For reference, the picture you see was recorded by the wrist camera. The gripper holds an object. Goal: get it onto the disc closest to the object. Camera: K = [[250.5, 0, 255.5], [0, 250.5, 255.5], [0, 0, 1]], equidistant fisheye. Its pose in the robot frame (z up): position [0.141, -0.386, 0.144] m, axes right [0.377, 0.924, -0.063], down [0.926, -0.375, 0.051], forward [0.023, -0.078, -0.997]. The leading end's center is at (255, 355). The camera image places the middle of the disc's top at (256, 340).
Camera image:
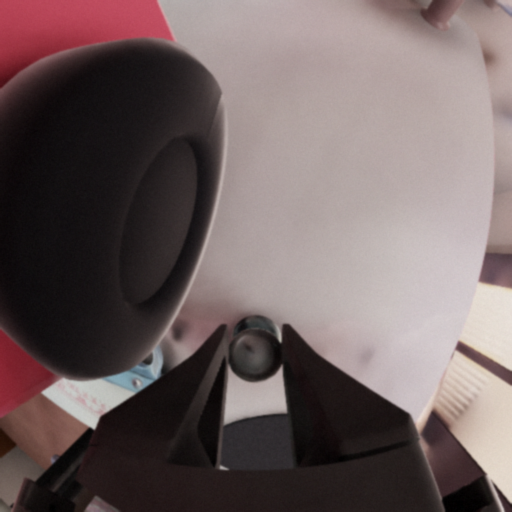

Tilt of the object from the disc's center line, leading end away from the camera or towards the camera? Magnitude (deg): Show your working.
Leading end at (255, 355)
10 mm back along its center line: (255, 350)
If it were straight, that would be at (253, 365)
The difference has a component of 12.2 px towards the camera
At about 1.96 px/mm, that's 12.2 / 1.96 = 6.2 mm
Its tail end leans asin(6.2 / 10) = 38° that way, so its leading end points away from the camera
=> away, 38°

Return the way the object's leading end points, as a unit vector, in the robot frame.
[0.56, -0.27, -0.78]

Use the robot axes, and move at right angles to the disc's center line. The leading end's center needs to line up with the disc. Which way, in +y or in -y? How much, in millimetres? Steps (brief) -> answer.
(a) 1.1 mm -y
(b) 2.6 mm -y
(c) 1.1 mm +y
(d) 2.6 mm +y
Move right ≈ -0.9 mm, along [0.51, 0.86, 0.00]
Move away from the camera ≈ 3.6 mm, along [0.86, -0.51, 0.00]
y: -0.9 × 0.86 + 3.6 × -0.51 = -2.6 mm
=> b

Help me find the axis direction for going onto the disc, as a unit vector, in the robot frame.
[0.00, 0.00, -1.00]

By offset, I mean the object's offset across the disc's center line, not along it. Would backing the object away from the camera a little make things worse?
No

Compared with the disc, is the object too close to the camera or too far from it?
Too close

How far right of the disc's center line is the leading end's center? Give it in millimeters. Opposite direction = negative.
+0.9

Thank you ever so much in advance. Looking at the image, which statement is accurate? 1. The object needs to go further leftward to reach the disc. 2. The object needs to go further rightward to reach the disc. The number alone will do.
1

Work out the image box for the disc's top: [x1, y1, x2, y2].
[231, 316, 281, 361]

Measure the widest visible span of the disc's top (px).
49 px

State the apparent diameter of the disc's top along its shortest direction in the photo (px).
45 px

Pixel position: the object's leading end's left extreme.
(228, 351)

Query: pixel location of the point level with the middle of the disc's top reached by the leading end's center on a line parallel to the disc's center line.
(258, 334)
